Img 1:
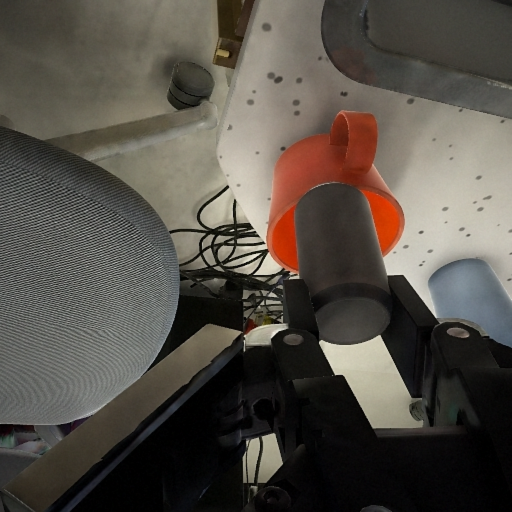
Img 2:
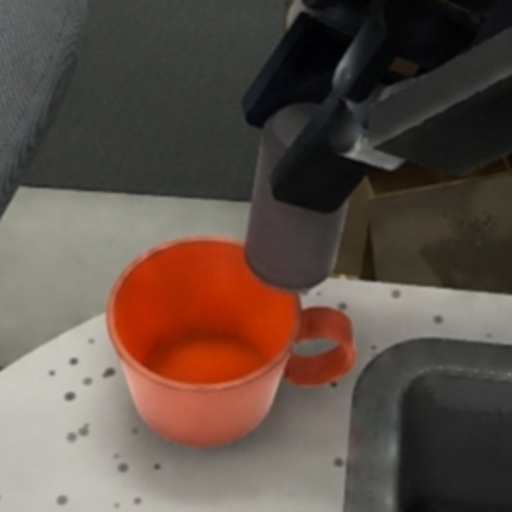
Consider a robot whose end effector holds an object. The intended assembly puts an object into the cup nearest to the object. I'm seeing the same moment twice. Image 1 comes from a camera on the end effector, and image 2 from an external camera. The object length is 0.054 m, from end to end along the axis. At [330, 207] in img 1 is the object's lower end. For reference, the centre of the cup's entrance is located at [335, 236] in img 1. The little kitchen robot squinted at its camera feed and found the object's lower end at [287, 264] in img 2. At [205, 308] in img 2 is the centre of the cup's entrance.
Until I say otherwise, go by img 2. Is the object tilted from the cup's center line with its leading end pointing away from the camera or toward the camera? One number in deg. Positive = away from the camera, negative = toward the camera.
-5
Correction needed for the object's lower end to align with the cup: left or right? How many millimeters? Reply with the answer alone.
left, 24.3 mm
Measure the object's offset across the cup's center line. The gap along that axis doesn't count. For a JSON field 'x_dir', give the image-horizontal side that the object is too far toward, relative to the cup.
right
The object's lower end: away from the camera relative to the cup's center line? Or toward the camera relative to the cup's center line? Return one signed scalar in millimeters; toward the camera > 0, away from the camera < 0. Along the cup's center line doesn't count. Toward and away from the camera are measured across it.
-11.5
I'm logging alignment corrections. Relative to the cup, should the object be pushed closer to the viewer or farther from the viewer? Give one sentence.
It should be pushed closer to the viewer.
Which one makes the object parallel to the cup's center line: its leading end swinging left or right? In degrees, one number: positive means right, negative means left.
5
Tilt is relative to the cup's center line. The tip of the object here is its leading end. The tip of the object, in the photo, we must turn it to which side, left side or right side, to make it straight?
right
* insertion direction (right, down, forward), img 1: [-0.08, -0.77, 0.63]
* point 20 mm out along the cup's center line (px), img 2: [205, 265]
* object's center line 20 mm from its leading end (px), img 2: [297, 216]
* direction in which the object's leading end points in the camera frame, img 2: [-0.18, 0.77, 0.61]
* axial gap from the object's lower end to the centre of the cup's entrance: 7.9 mm
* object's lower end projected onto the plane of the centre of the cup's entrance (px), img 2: [286, 281]
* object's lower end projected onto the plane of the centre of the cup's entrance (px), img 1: [327, 192]
